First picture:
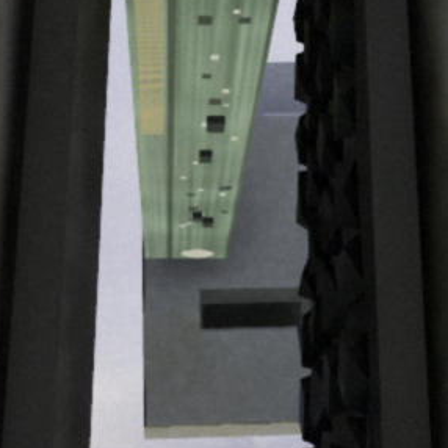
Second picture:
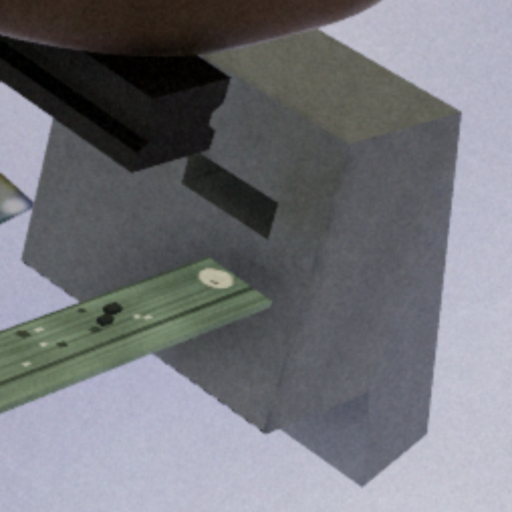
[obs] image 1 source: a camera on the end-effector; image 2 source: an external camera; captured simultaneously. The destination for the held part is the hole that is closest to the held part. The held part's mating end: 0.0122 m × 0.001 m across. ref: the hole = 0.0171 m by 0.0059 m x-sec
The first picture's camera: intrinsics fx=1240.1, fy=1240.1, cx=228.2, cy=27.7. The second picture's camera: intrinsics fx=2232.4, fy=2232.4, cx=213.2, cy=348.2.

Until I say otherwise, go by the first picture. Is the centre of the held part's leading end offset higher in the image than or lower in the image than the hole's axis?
higher
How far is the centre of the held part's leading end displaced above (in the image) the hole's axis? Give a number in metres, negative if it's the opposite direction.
0.0064
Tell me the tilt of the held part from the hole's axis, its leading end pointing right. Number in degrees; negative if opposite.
1
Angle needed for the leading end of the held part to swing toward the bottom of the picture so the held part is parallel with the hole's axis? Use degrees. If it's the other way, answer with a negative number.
-1
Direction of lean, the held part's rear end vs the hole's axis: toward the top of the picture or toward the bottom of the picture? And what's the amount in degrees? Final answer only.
1 deg up
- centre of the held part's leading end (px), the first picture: (186, 255)
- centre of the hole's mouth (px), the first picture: (256, 307)
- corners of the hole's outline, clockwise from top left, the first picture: (199, 289), (310, 286), (313, 326), (200, 328)
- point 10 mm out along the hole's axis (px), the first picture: (261, 296)
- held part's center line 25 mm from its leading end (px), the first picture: (188, 211)
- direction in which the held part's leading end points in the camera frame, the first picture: [-0.05, 0.39, 0.92]
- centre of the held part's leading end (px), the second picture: (238, 281)
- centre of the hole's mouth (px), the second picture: (229, 193)
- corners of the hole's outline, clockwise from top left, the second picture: (191, 147), (278, 203), (268, 239), (181, 183)
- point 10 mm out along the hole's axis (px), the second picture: (181, 207)
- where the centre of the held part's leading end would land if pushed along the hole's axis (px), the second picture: (272, 270)
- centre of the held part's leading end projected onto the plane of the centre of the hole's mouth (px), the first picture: (184, 264)
